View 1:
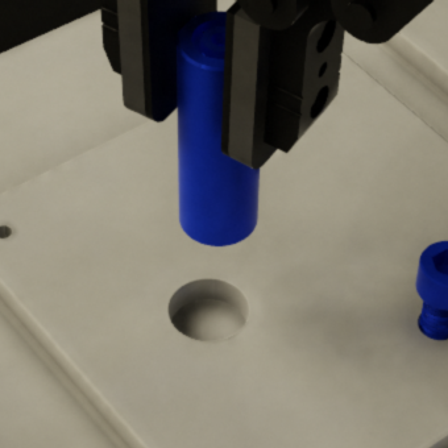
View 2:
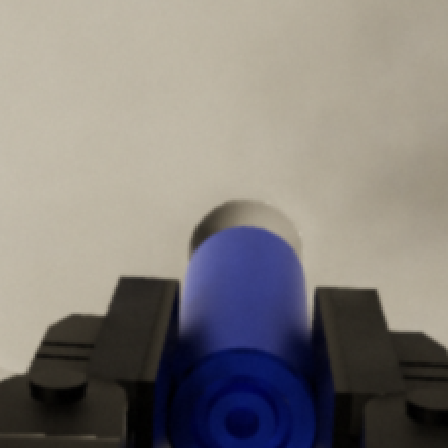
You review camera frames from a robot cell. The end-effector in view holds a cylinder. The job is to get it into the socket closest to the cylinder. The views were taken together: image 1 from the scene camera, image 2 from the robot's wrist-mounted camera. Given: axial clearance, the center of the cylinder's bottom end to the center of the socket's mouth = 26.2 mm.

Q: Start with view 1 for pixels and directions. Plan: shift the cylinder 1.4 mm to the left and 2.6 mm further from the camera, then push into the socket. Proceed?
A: Not yet. That move goes the wrong way. Shift the cylinder 1.4 mm to the left and 2.6 mm nearer to the camera. Then slide it straight in.
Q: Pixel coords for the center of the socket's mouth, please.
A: [209, 309]
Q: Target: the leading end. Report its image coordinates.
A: [218, 218]
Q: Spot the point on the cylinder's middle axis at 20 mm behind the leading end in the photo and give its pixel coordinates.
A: [219, 150]
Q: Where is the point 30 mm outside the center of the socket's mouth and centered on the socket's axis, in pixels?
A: [211, 214]
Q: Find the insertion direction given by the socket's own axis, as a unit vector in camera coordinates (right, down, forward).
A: [-0.07, 0.67, 0.74]
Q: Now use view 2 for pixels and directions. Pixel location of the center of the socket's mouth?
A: [246, 254]
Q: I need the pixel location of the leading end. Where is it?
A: [245, 283]
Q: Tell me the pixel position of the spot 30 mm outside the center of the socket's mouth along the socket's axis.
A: [245, 312]
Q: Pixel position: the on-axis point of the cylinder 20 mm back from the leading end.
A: [244, 331]
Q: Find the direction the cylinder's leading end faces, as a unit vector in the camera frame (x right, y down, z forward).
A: [0.08, -0.23, 0.97]
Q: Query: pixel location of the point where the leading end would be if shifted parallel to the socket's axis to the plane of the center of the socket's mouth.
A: [246, 235]
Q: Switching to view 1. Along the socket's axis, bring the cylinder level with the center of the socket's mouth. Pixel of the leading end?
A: [215, 300]
